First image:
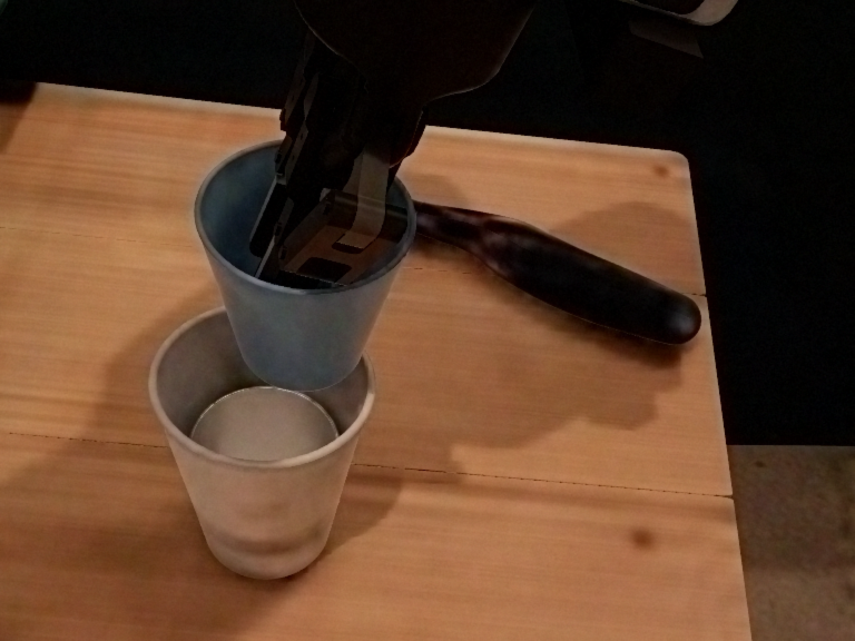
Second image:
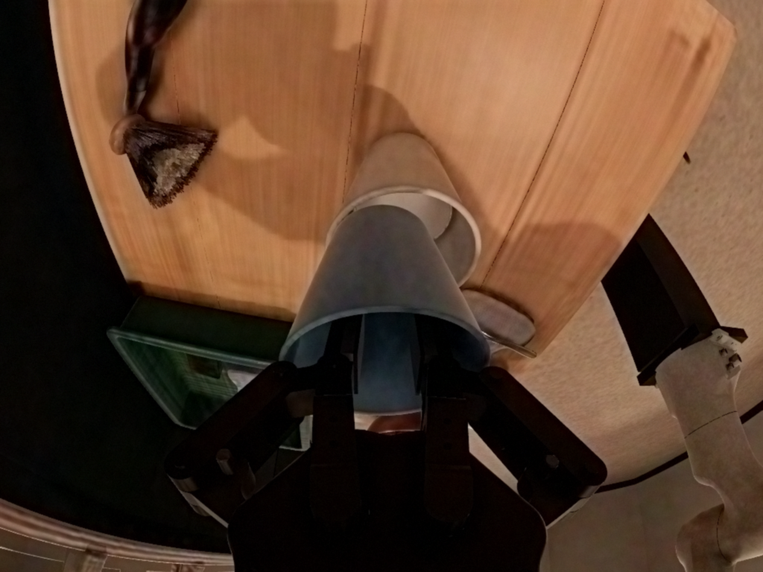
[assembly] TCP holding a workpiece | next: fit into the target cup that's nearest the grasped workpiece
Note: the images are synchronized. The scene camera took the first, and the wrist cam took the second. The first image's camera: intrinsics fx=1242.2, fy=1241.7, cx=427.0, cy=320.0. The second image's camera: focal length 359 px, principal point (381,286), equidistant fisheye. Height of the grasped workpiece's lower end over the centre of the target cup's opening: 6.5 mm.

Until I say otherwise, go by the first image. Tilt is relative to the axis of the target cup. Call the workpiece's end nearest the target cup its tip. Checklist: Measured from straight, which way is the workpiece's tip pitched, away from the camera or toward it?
The tip is pitched 3° away from the camera.
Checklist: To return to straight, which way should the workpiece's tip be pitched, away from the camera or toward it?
The tip should be pitched 3° toward the camera.
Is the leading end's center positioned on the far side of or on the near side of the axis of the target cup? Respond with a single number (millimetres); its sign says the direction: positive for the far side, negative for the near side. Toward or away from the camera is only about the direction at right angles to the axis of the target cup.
12.8
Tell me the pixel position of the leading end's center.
(301,346)
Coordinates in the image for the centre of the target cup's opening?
(263,378)
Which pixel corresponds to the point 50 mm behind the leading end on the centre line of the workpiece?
(304,265)
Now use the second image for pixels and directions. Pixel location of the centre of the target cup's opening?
(402,256)
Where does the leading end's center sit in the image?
(381,242)
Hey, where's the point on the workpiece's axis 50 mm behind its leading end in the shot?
(383,315)
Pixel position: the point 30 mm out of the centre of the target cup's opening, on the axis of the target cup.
(403,295)
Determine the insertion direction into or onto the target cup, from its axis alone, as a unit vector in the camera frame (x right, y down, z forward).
[0.04, -0.73, 0.68]
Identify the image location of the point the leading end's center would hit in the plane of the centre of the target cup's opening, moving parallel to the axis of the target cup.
(381,234)
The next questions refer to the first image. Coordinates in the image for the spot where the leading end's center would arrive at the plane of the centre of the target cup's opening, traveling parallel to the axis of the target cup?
(301,356)
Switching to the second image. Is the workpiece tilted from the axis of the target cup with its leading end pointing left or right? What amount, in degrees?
left, 3°
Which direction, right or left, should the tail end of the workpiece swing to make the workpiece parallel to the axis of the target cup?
left
